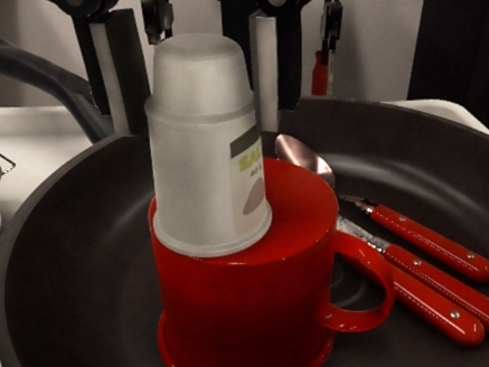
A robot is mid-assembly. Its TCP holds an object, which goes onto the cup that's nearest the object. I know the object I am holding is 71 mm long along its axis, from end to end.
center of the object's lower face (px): (214, 218)
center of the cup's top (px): (246, 200)
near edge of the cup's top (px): (253, 264)
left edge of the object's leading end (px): (154, 223)
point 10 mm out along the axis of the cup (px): (245, 181)
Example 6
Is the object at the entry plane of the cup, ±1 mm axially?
yes
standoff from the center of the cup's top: 0.4 mm
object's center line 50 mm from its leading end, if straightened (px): (204, 103)
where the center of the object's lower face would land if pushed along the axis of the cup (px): (214, 219)
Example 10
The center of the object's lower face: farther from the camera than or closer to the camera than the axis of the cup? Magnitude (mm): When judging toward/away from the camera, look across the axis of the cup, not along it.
closer, 11.9 mm
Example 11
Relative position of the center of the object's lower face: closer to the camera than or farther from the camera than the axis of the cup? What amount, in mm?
closer, 11.9 mm
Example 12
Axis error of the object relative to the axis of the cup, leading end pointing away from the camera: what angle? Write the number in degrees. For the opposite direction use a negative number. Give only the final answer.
1
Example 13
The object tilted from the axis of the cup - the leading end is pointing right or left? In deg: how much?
0°
